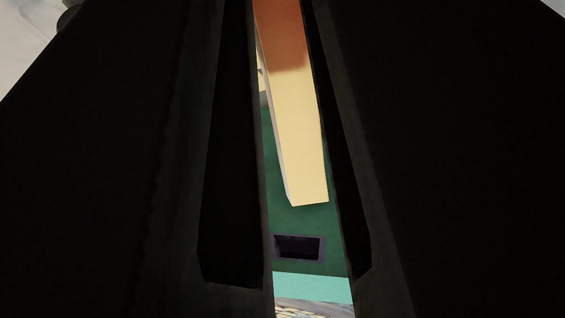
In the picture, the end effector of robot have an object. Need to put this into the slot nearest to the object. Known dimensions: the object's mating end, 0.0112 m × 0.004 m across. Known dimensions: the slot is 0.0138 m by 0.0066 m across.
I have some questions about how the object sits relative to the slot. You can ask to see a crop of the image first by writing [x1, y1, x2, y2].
[200, 100, 400, 300]
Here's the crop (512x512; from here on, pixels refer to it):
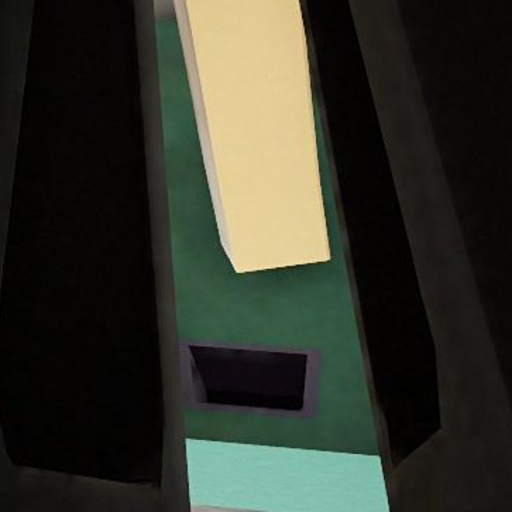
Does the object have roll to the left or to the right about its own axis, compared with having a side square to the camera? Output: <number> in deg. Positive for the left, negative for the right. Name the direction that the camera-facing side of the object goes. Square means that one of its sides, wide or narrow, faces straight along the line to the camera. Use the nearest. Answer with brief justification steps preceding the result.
Across its leading end, its midline runs from [223, 259] to [327, 245]
Square to the camera, that would run from [224, 261] to [326, 243]
So it's rolled about 3° to the left
Final answer: +3
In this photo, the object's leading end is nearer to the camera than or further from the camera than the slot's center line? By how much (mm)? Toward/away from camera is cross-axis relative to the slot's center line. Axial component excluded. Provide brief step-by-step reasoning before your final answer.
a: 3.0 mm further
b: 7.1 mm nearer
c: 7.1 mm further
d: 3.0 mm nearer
Leading end at [275, 252], slot at [244, 377]
Gap along the axis ≈ 14.9 mm
Pushed straight in, it lands at [286, 306]
Its miss has a component of 59.1 px further from the camera
Scale that way ≈ 8.28 px/mm
Offset = 59.1 / 8.28 = 7.1 mm
Final answer: c
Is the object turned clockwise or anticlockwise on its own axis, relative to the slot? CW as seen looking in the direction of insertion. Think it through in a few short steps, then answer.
Across its leading end, its midline runs from [223, 259] to [327, 245]
Matched to the slot, that would run from [224, 249] to [327, 255]
So it's rolled about 12° anticlockwise
Final answer: anticlockwise
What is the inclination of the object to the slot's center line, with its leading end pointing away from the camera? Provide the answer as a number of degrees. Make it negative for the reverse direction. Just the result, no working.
-6
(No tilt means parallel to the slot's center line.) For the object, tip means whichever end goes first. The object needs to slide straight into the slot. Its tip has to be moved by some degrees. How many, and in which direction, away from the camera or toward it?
6 degrees, away from the camera.
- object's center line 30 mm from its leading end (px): [243, 75]
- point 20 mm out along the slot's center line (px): [223, 311]
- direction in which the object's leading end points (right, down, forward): [0.13, 0.57, 0.81]
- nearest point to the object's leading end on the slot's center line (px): [229, 329]
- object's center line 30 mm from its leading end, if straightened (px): [246, 106]
